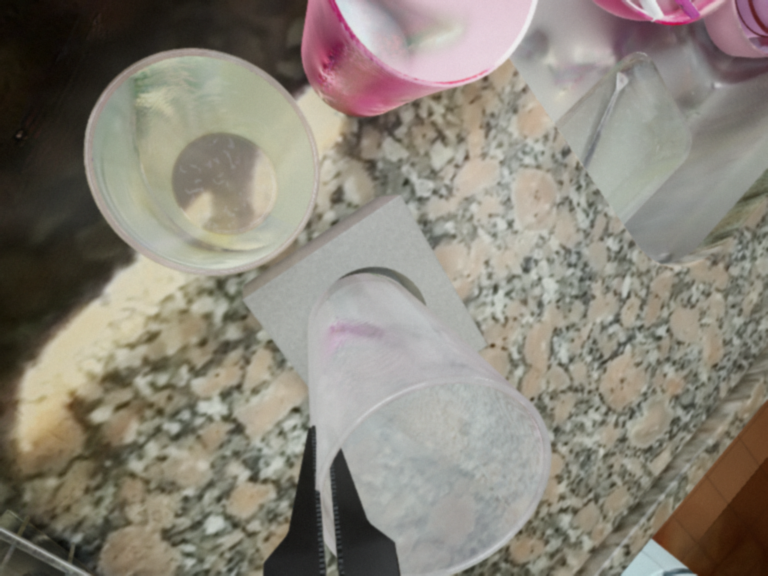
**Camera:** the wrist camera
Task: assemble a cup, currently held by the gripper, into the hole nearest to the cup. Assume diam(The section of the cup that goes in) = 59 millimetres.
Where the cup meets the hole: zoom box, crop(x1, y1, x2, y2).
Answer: crop(210, 160, 560, 510)
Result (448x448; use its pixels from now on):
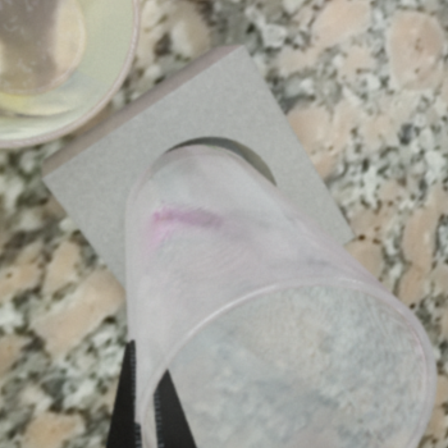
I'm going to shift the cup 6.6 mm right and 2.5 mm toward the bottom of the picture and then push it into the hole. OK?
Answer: No. Tilt the cup's rear end 3° right and 9° toward the top of the picture, pivoting on its leading end. Then make that move, and slide it straight in.
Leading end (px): (195, 210)
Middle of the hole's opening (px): (208, 212)
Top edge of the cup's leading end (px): (197, 143)
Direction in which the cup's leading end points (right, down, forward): [-0.23, -0.31, 0.92]
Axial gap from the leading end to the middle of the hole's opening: 5.3 mm
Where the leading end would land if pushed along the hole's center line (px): (192, 207)
